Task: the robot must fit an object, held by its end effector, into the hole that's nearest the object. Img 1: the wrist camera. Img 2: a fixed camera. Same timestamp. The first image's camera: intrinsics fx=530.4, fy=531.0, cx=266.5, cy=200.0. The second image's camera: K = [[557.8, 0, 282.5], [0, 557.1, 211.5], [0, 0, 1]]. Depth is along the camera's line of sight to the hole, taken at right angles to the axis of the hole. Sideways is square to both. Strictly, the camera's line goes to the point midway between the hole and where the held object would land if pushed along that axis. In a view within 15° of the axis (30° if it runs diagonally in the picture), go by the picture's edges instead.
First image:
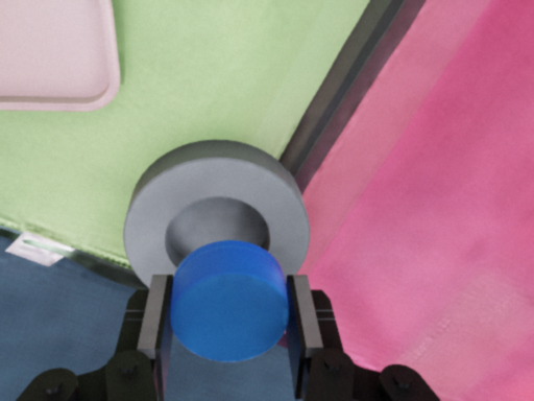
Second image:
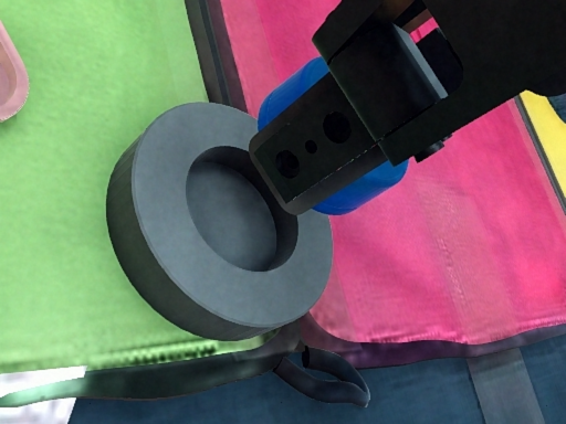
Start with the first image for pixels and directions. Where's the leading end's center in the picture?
x=229, y=284
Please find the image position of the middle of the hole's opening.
x=218, y=242
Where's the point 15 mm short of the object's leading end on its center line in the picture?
x=230, y=313
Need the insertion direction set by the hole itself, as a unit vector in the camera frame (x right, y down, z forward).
[-0.08, -0.51, 0.86]
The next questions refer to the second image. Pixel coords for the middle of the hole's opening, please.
x=245, y=206
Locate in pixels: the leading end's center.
x=312, y=152
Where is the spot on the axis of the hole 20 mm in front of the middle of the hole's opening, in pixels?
x=286, y=179
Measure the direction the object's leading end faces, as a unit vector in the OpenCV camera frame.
[-0.62, 0.40, 0.67]
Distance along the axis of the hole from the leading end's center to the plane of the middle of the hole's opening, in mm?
30 mm
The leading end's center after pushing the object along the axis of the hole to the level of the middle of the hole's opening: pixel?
x=249, y=196
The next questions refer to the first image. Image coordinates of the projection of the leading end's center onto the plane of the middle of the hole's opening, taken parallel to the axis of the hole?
x=227, y=237
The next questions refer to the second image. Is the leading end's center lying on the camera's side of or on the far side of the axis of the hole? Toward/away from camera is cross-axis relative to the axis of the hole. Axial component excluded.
Far side
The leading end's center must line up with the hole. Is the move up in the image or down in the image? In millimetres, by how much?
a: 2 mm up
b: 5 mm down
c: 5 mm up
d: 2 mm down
d
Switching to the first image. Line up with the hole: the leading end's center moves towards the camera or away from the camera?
Away
